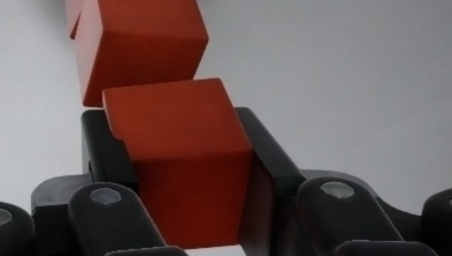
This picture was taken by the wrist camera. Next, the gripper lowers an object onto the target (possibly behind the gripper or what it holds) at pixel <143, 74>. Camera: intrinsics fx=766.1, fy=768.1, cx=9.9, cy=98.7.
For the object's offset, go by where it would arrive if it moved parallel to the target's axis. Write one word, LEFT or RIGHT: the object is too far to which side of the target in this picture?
RIGHT
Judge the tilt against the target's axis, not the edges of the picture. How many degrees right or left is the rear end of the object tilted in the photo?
2° right.
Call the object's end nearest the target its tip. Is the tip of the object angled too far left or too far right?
Too far left
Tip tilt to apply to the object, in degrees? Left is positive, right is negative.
-2°
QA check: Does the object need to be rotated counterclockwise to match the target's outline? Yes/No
No
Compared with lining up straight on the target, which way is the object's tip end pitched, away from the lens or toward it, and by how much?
Away from the lens, 10°
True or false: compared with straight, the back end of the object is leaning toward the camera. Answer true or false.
true
